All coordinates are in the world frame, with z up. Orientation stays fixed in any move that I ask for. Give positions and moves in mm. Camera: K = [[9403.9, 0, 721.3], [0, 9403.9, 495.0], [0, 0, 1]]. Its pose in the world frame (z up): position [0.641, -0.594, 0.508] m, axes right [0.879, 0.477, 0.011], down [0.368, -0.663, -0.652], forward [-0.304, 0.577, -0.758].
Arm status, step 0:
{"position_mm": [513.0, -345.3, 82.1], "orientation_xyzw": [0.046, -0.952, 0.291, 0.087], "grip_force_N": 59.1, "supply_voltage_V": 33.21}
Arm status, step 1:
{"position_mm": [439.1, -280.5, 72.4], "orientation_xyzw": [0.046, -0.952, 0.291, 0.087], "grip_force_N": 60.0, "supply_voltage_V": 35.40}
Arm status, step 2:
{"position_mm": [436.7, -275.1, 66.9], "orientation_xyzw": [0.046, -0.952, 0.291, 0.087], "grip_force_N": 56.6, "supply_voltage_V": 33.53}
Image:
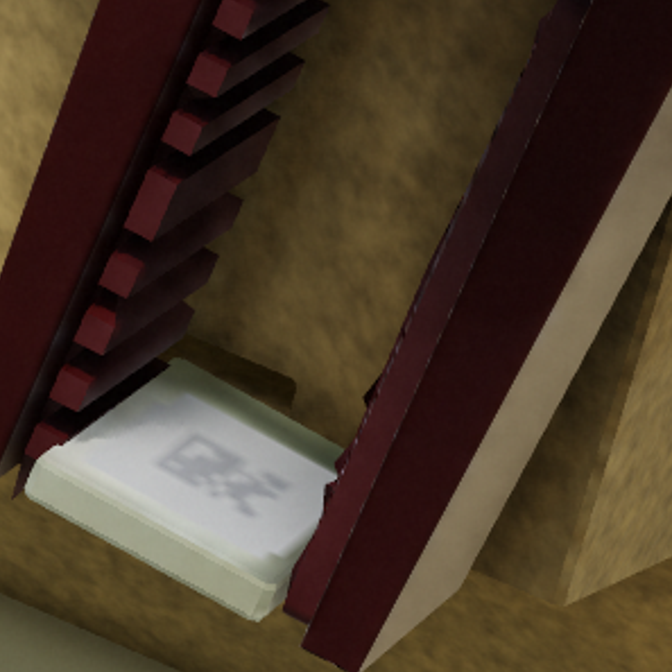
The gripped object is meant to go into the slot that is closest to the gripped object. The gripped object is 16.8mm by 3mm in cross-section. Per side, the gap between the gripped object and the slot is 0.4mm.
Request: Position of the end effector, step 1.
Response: [439.1, -280.5, 72.4]

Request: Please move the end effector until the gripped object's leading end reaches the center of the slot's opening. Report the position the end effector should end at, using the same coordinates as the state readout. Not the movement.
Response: [425.0, -269.2, 61.9]

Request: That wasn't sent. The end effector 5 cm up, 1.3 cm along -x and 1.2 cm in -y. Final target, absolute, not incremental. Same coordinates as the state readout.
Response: [423.7, -287.1, 116.9]
